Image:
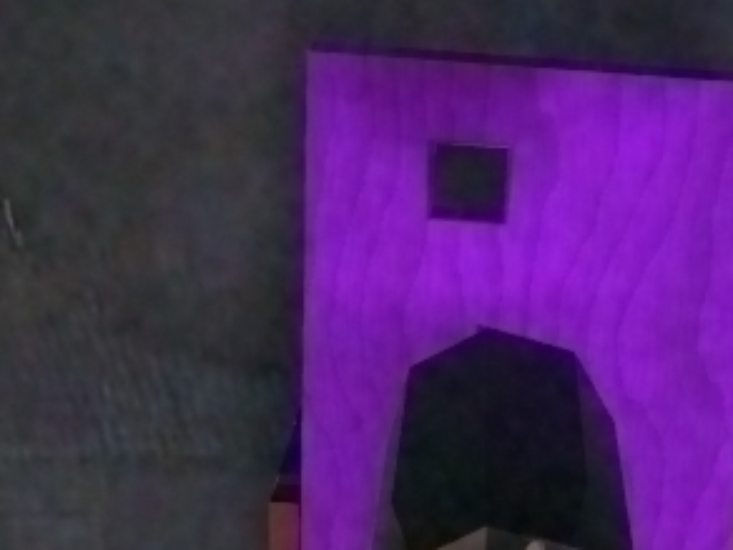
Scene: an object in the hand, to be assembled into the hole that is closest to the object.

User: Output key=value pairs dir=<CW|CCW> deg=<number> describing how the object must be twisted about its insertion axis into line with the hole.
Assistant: dir=CCW deg=12
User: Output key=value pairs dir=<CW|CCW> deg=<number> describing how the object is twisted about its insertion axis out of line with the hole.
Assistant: dir=CW deg=12
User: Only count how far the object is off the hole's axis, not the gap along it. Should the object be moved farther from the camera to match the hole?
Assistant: No
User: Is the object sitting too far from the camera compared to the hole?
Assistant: Yes
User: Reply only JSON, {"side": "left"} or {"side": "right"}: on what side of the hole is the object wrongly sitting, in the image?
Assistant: {"side": "right"}
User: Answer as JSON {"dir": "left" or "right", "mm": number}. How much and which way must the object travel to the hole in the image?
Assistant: {"dir": "left", "mm": 6}
